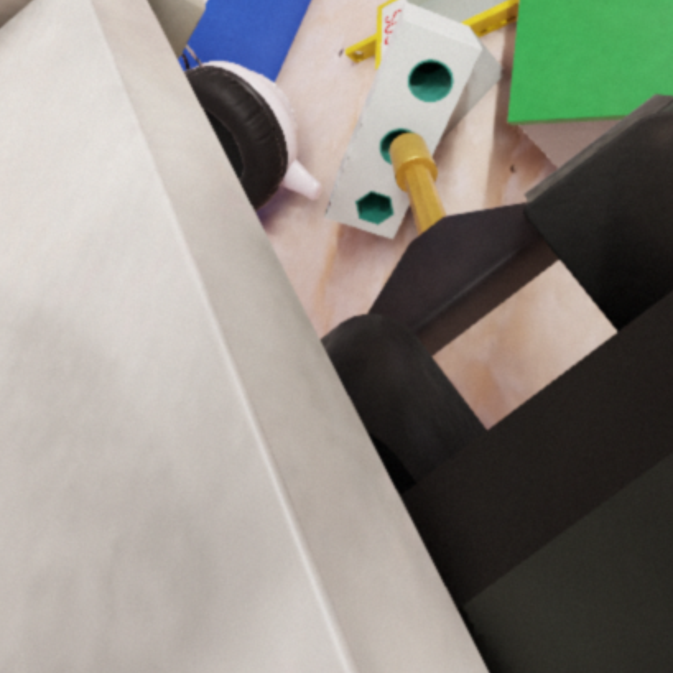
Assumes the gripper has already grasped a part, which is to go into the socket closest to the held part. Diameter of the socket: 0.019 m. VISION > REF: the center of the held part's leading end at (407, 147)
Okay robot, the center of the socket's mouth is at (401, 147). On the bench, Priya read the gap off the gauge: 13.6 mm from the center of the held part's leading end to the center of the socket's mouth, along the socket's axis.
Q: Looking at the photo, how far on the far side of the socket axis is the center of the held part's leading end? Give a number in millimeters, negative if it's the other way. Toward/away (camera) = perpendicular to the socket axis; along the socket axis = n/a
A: -8

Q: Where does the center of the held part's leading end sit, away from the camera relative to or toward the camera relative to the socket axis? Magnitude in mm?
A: toward, 8 mm

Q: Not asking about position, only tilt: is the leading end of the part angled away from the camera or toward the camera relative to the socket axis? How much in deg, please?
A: 0 degrees

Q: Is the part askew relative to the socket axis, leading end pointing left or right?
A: left

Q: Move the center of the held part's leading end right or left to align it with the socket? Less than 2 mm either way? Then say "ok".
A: left

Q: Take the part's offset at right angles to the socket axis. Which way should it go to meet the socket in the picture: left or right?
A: Left

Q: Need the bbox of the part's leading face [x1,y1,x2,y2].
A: [389, 131, 425, 163]

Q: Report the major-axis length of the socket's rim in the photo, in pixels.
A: 39 px

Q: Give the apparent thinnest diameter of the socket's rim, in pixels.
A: 34 px

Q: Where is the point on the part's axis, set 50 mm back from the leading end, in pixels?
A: (432, 224)

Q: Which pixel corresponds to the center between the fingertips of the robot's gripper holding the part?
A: (451, 283)

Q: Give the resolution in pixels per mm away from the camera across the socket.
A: 1.8

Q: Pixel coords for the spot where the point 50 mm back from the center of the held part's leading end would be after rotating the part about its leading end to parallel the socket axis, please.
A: (406, 226)

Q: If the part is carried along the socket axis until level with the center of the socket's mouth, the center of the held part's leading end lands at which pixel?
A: (407, 133)

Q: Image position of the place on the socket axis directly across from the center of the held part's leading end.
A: (400, 163)

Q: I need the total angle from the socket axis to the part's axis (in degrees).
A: 10 degrees
